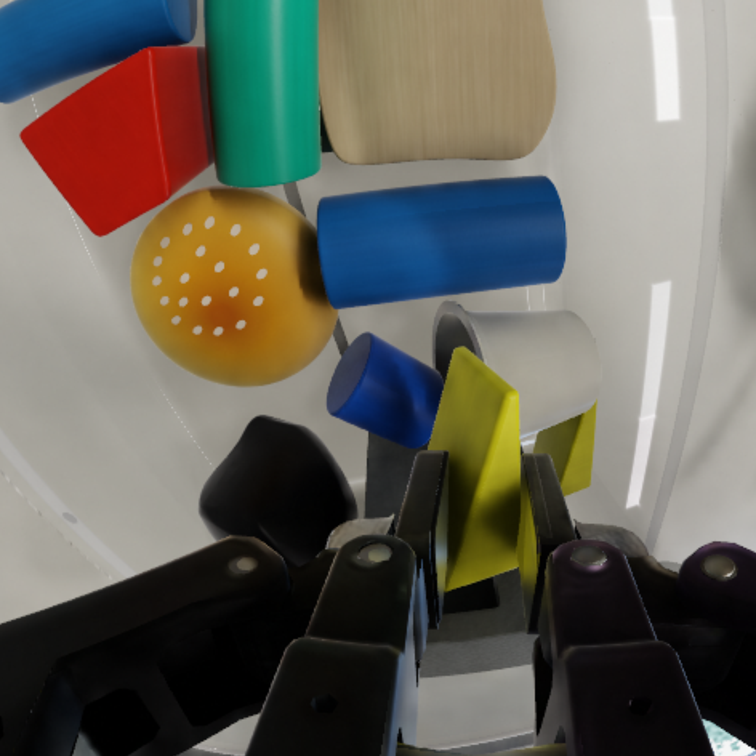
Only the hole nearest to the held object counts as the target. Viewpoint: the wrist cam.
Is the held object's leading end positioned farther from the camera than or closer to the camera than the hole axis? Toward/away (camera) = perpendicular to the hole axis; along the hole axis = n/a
Closer
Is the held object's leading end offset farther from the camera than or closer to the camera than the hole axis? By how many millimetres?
Closer, 2.8 mm
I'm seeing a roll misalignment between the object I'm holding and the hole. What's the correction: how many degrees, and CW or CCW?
16° CW
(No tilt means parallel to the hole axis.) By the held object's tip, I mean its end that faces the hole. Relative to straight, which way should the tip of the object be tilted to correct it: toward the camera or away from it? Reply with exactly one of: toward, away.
away
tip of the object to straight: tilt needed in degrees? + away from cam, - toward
+16°
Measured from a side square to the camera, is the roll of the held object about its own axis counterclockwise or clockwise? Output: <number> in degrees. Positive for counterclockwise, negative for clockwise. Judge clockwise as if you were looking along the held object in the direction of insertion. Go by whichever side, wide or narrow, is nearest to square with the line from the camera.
+15
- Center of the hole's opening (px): (454,563)
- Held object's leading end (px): (461,542)
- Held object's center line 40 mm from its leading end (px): (444,405)
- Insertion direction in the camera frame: [0.08, 0.85, 0.52]
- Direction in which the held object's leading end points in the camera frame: [0.09, 0.96, 0.26]
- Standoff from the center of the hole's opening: 16.3 mm
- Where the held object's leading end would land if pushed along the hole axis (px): (466,569)
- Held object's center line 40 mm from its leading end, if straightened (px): (443,439)
